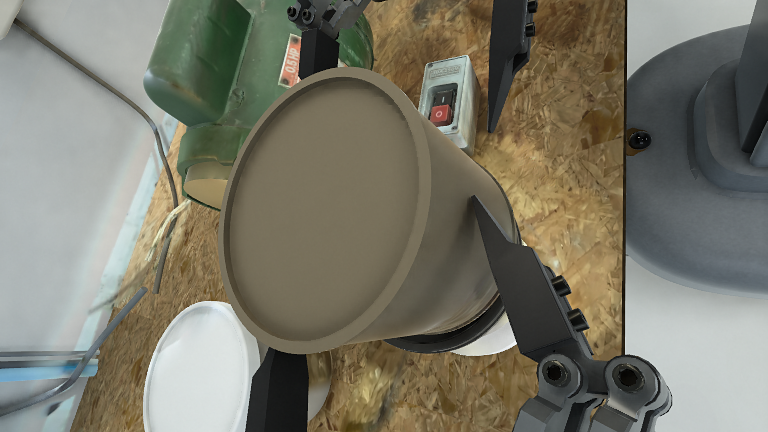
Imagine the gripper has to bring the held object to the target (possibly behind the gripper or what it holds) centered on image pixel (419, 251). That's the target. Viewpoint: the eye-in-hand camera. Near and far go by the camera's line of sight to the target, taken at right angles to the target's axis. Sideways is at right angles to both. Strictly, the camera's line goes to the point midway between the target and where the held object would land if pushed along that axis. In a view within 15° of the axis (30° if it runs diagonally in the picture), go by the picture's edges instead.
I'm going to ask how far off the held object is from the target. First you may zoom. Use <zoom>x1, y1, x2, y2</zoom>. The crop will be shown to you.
<zoom>320, 60, 670, 410</zoom>
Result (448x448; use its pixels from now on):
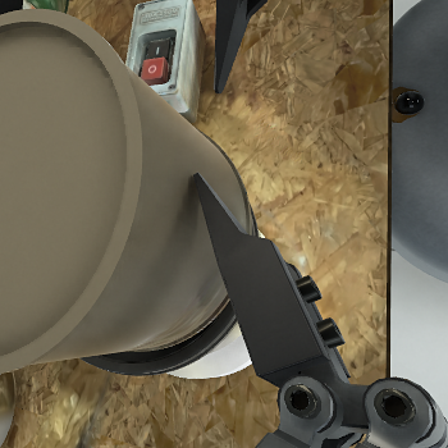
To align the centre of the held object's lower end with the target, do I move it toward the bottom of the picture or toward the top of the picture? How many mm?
Down, 7.6 mm
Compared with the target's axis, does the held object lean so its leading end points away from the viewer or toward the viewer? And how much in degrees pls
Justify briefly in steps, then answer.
If it were straight, the held object would be seen about 27° from end-on
It's seen about 29° from end-on
Its tail end leans 29 - 27 = 2° away from the viewer, so its leading end points toward the viewer
So: Toward, 2°
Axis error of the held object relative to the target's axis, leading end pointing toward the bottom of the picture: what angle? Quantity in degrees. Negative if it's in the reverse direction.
-7
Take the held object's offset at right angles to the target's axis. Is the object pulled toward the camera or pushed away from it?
pulled
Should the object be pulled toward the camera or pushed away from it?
pushed
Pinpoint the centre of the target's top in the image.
[127, 245]
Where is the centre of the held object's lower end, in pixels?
[131, 229]
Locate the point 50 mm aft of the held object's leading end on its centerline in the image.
[67, 209]
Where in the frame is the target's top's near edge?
[227, 305]
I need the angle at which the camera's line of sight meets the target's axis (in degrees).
26°
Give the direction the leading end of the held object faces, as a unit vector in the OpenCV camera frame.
[0.56, 0.20, 0.80]
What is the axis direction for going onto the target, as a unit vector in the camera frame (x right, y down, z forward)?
[0.48, 0.30, 0.83]
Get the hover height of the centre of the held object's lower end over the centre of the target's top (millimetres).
17.9 mm
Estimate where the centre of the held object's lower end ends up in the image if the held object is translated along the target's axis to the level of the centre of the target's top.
[145, 238]
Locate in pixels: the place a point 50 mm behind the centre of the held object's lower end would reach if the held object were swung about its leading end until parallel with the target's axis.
[78, 196]
